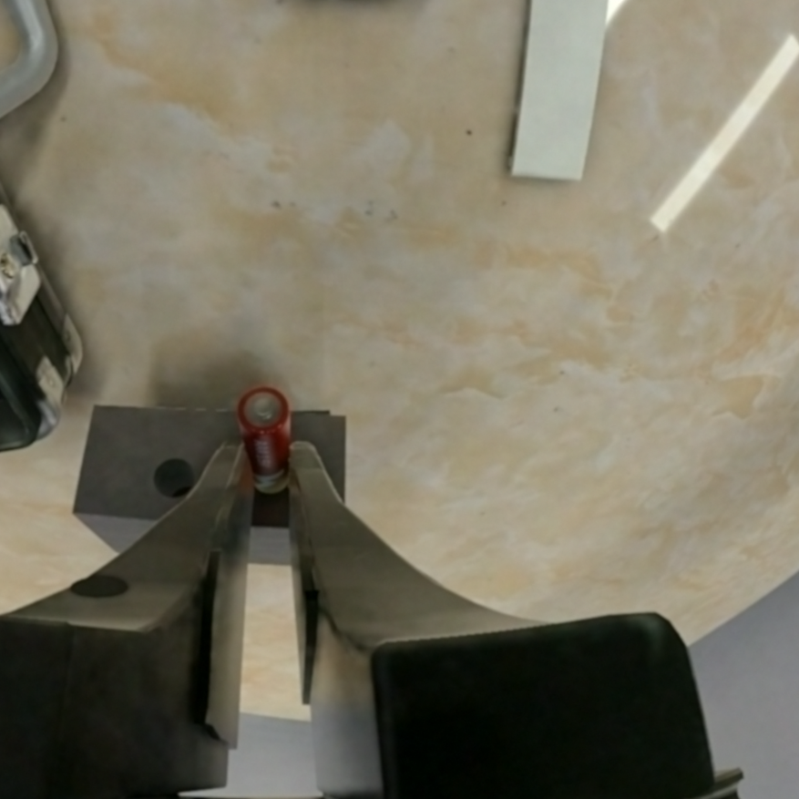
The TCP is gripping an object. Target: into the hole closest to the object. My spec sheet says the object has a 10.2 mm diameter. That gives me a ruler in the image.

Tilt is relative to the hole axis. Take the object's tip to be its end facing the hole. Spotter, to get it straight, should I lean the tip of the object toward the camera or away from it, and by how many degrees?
Toward the camera, 3.8°

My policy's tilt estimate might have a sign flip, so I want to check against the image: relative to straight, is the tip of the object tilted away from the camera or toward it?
The tip is tilted away from the camera.

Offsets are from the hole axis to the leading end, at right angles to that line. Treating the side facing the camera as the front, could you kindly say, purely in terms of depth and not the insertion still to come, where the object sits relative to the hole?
Behind it

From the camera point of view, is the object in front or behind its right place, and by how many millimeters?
Behind, 1.9 mm
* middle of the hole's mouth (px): (309, 484)
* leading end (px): (270, 475)
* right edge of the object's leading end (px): (290, 474)
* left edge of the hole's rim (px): (288, 485)
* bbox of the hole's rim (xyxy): [288, 465, 331, 505]
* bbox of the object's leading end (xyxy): [251, 456, 290, 493]
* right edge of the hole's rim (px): (331, 484)
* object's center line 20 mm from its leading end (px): (267, 449)
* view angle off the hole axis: 20.1°
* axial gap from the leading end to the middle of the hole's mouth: 3.0 mm
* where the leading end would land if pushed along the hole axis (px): (271, 479)
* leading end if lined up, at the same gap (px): (310, 480)
